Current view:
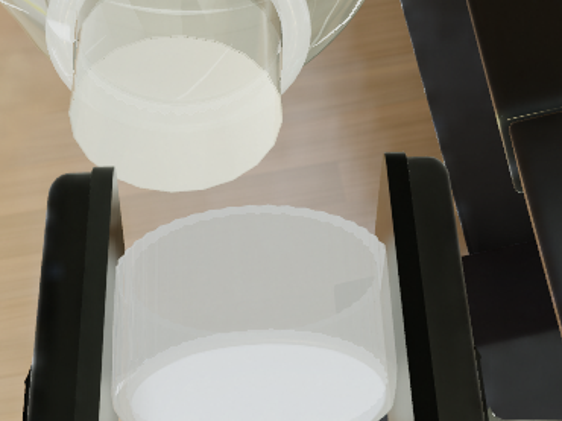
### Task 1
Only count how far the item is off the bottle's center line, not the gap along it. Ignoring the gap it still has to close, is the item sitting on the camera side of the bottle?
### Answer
No
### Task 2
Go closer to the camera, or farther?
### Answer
Closer.
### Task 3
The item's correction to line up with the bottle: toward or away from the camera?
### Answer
Toward
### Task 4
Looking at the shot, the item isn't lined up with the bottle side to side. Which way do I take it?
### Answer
Left
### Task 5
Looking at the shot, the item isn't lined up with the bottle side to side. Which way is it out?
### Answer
Right
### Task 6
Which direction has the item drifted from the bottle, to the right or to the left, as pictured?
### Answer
It has drifted to the right.
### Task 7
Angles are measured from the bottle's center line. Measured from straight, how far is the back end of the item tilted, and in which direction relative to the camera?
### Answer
12°, away from the camera
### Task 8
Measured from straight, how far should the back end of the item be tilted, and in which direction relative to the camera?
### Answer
12°, toward the camera
